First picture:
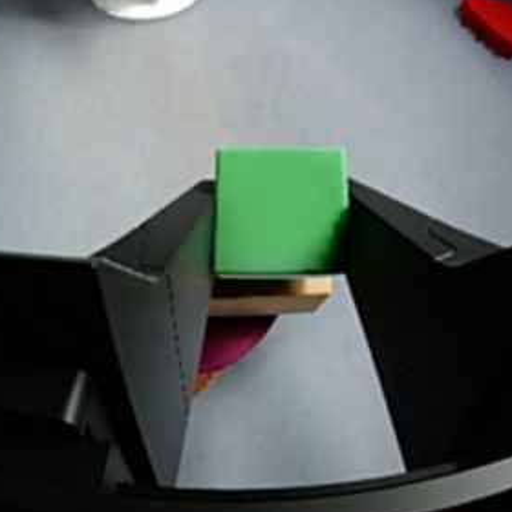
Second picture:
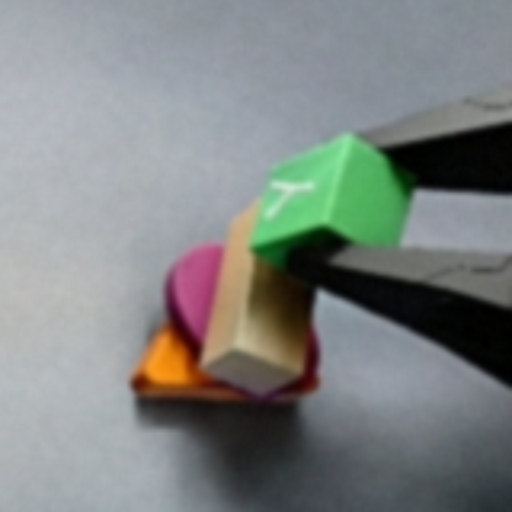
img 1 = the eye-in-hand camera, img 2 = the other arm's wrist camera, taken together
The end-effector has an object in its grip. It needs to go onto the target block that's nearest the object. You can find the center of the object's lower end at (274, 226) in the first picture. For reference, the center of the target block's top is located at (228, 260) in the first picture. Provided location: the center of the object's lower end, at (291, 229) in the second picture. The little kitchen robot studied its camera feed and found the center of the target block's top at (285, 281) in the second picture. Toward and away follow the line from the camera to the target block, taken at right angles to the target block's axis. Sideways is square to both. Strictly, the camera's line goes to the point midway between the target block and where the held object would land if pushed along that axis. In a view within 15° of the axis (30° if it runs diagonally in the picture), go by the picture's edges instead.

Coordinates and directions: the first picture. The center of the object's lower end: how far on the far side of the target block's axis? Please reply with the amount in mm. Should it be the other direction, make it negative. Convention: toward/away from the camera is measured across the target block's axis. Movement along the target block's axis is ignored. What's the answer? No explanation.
9.1
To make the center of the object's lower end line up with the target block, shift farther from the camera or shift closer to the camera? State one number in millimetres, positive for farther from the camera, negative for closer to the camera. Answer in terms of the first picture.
-9.1
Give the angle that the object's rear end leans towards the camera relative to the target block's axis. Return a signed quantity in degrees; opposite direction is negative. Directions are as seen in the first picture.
18
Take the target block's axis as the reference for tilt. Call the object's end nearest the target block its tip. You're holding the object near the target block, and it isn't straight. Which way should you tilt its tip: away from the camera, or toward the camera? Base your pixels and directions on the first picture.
toward
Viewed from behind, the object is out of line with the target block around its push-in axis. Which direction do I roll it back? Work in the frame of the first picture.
Counterclockwise
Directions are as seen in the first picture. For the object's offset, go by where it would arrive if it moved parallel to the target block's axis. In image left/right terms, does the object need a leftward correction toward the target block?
Yes
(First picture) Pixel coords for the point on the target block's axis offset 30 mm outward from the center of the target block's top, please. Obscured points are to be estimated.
(234, 212)
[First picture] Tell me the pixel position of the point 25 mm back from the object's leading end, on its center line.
(281, 210)
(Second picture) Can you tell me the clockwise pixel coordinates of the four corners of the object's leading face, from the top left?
(270, 166), (335, 206), (311, 290), (244, 251)
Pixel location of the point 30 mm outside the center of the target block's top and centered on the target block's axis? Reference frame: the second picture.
(353, 236)
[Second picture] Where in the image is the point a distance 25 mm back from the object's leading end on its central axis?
(369, 202)
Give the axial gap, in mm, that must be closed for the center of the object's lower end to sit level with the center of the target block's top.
9.0 mm
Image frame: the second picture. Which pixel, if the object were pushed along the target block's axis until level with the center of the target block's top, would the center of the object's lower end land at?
(273, 242)
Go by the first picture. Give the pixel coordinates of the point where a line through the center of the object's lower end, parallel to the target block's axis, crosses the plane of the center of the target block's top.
(269, 240)
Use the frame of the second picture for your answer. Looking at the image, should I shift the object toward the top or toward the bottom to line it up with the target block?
Shift it toward the bottom of the image.
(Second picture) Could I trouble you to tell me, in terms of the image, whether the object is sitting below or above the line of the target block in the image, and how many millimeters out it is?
Above, 12.4 mm
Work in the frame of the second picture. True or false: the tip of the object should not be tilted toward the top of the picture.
True
